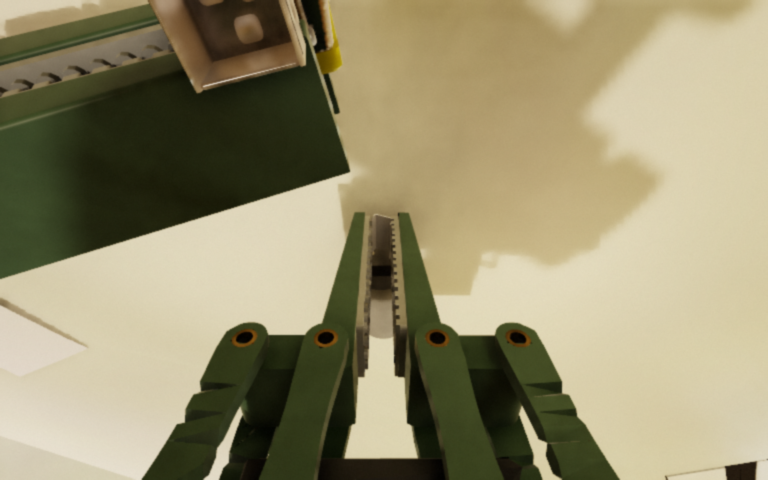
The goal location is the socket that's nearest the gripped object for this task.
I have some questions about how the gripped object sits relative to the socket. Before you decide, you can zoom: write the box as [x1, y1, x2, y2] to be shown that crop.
[340, 200, 440, 300]
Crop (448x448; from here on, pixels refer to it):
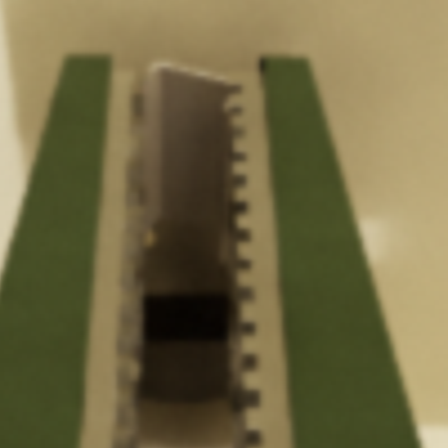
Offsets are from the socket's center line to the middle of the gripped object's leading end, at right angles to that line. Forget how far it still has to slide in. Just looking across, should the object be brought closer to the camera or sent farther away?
closer
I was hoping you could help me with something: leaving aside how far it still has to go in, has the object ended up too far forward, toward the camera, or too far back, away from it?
back
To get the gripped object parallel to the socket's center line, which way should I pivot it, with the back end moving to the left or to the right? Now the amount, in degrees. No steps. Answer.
Left, 2.1°
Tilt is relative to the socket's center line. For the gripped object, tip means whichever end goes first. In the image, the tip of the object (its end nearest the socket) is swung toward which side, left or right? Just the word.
left
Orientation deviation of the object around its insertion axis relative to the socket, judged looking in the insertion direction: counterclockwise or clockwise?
clockwise
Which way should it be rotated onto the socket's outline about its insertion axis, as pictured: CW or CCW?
CCW
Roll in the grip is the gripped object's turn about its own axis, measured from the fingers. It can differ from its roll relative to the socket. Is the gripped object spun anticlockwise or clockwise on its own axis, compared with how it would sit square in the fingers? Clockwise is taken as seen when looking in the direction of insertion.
Clockwise
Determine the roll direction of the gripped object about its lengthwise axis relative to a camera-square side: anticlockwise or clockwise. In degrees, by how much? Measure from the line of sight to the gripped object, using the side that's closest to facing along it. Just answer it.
Clockwise, 22.9°
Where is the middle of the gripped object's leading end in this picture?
(189, 237)
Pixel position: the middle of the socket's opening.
(186, 317)
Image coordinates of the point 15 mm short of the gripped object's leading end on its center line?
(190, 122)
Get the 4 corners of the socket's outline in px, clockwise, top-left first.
(130, 294), (243, 292), (244, 340), (128, 343)
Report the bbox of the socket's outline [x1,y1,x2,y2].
[128, 292, 244, 343]
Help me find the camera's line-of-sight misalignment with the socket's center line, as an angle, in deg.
44.7°
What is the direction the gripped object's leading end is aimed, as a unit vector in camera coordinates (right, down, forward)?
[-0.01, 0.77, 0.63]
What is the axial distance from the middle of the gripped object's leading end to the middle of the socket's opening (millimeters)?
3.3 mm
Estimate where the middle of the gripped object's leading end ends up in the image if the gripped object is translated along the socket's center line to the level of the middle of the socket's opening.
(190, 261)
